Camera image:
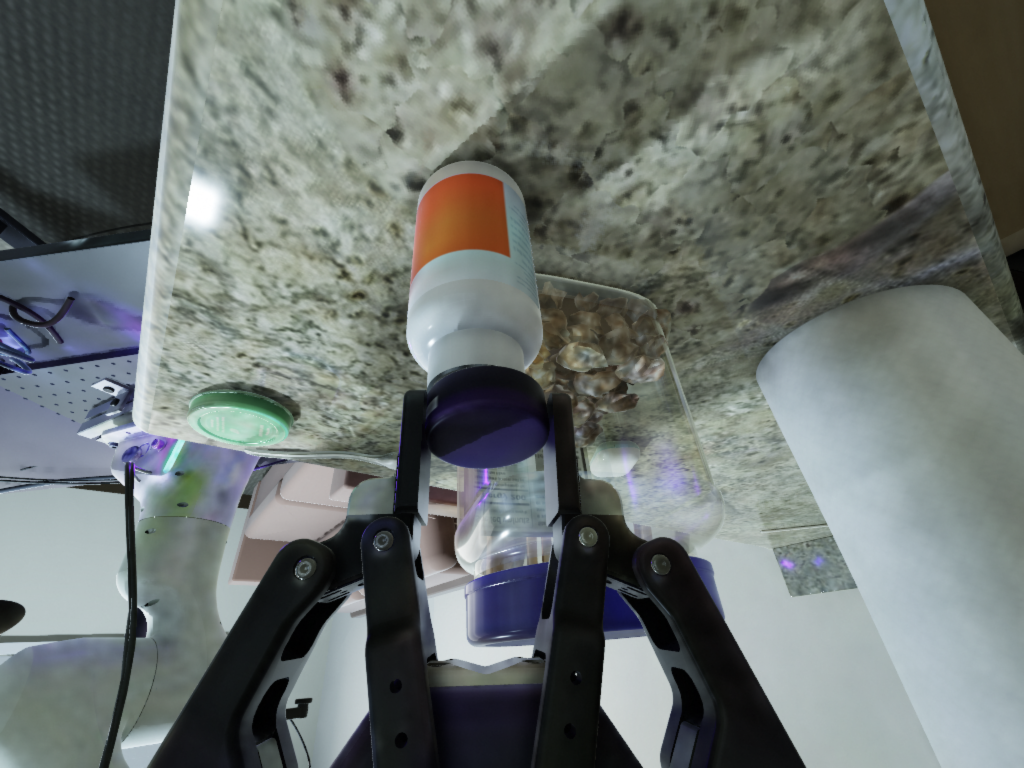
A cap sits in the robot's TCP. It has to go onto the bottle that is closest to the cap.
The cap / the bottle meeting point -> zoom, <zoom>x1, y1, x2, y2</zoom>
<zoom>380, 290, 610, 520</zoom>
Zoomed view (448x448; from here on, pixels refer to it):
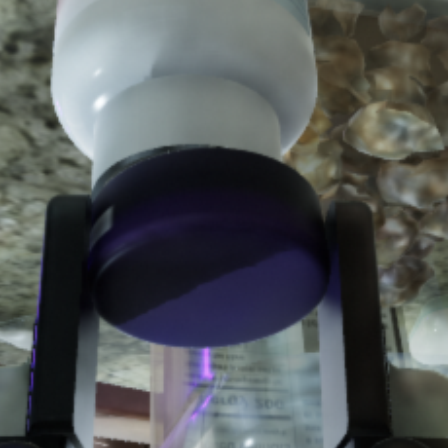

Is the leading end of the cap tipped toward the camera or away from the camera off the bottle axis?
Away

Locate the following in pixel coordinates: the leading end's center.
(206, 221)

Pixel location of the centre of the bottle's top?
(189, 201)

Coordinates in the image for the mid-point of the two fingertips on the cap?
(210, 216)

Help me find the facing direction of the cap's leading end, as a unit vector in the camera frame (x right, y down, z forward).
[-0.08, -0.78, 0.62]

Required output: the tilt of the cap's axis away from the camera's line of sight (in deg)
54 degrees

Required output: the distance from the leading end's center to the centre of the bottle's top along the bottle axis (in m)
0.0042 m

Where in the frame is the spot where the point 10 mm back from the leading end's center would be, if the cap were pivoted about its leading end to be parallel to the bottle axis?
(208, 272)

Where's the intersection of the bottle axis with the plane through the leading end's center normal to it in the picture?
(190, 221)
